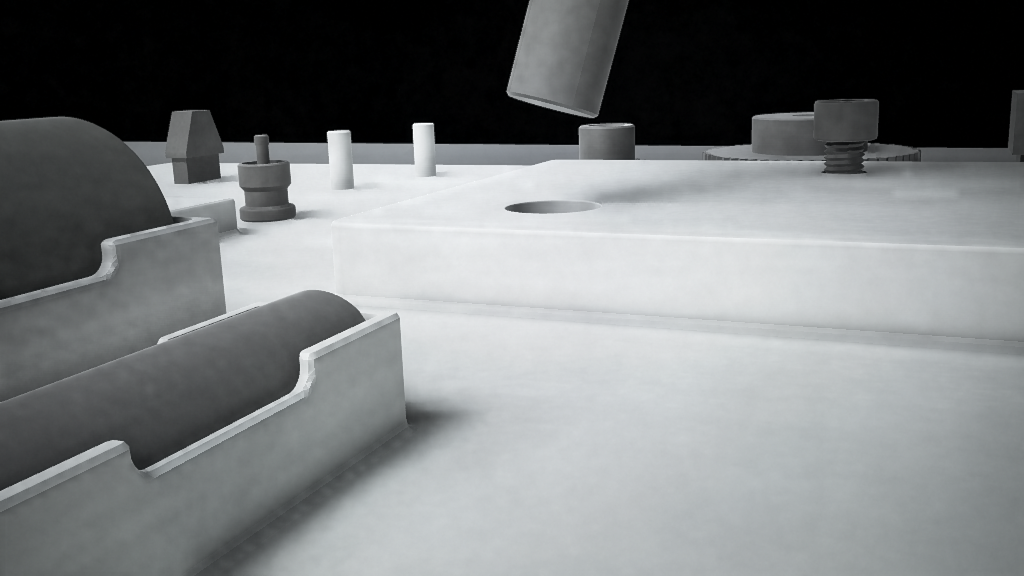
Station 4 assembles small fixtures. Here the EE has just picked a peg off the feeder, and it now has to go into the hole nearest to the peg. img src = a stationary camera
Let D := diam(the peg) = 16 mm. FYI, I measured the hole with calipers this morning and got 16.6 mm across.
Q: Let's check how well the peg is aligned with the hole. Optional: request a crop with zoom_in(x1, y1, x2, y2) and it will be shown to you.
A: zoom_in(420, 0, 710, 290)
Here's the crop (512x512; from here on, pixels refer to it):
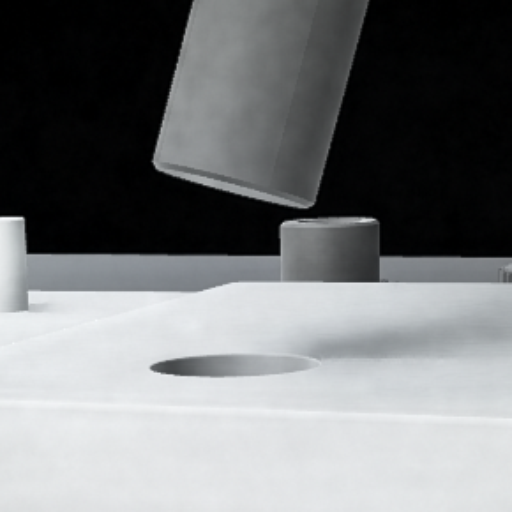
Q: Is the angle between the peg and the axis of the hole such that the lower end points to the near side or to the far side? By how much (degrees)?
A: Near side, 5 degrees
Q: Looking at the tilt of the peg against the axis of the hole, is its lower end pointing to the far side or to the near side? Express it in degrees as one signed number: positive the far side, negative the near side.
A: -5
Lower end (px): (232,188)
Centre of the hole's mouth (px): (235,364)
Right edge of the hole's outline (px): (320,361)
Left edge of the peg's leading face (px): (151,167)
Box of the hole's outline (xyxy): [151, 352, 320, 376]
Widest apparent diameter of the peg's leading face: 166 px
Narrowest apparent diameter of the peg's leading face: 9 px
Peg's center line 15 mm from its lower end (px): (272,32)
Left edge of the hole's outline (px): (150,366)
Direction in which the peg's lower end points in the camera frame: [-0.25, 0.96, 0.13]
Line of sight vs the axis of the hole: 82 degrees
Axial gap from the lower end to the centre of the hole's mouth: 17.3 mm
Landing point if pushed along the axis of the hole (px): (236,367)
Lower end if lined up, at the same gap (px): (230,187)
